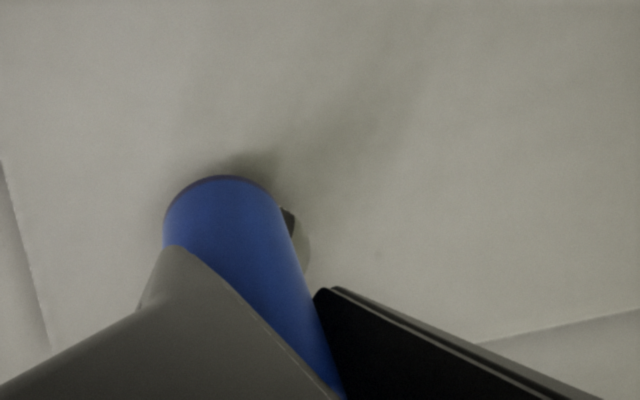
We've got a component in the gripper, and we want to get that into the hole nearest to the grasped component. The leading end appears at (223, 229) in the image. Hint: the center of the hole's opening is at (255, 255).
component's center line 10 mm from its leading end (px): (229, 264)
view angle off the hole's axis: 24.0°
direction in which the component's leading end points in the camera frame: [-0.19, -0.40, 0.90]
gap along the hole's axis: 10.3 mm
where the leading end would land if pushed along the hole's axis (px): (217, 204)

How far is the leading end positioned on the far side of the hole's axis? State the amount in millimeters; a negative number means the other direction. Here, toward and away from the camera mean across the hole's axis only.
-9.5

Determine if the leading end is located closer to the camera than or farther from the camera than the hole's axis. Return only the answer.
closer

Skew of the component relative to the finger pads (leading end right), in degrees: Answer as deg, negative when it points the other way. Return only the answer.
0.1

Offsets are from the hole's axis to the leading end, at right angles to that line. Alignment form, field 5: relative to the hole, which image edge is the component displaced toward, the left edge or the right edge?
Left edge

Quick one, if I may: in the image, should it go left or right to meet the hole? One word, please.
right

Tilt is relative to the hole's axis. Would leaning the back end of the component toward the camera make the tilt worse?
No

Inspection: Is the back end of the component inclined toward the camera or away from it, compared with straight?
The back end is inclined 4.4° away from the camera.
